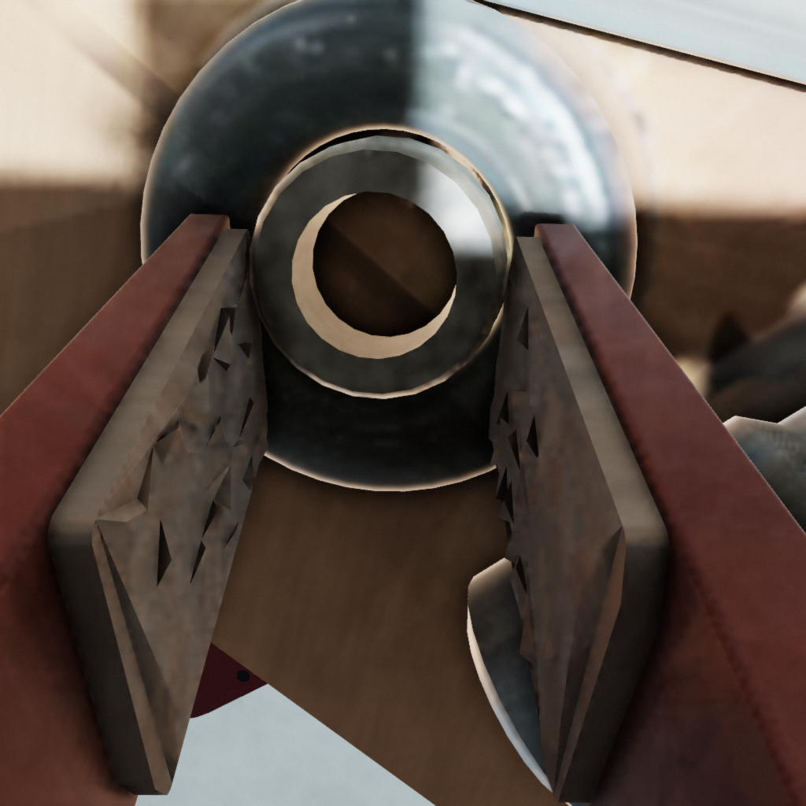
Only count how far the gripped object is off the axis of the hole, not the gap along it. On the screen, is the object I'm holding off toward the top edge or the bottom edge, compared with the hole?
top
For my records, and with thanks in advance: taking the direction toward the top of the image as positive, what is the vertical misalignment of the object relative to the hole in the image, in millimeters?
+1 mm
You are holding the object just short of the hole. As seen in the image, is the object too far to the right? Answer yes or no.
Yes
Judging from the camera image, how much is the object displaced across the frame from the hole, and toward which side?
1 mm toward the right
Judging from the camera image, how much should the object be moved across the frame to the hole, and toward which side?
1 mm toward the left
